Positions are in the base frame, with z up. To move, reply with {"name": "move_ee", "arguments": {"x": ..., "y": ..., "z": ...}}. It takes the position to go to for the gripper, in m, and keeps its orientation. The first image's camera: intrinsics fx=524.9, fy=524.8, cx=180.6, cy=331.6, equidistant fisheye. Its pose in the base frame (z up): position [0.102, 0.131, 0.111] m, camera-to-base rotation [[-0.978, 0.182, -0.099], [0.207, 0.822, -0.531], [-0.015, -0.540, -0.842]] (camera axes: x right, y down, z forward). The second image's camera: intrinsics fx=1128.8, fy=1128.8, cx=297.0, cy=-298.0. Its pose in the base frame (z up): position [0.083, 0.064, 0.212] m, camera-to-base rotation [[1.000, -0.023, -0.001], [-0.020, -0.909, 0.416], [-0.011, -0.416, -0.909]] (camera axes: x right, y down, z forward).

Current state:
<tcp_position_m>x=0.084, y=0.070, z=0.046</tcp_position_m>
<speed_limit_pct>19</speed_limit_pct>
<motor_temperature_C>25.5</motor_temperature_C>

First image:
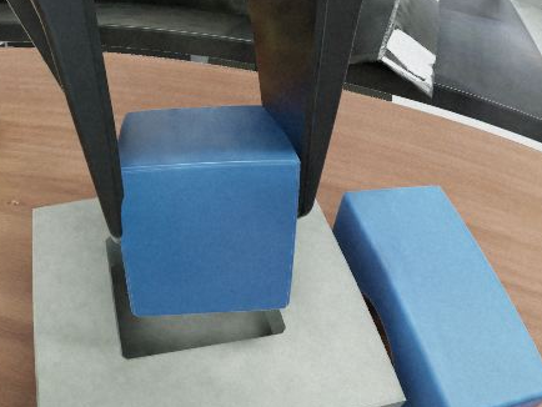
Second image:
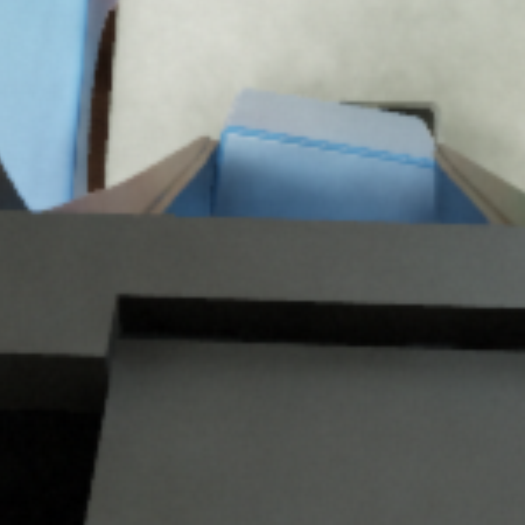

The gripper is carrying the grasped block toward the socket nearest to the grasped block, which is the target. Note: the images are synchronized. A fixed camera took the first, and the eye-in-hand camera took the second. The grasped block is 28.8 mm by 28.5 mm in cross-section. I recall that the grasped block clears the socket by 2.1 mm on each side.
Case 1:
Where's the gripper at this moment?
x=0.084, y=0.070, z=0.046
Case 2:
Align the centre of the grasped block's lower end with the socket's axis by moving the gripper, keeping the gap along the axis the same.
{"name": "move_ee", "arguments": {"x": 0.087, "y": 0.068, "z": 0.046}}
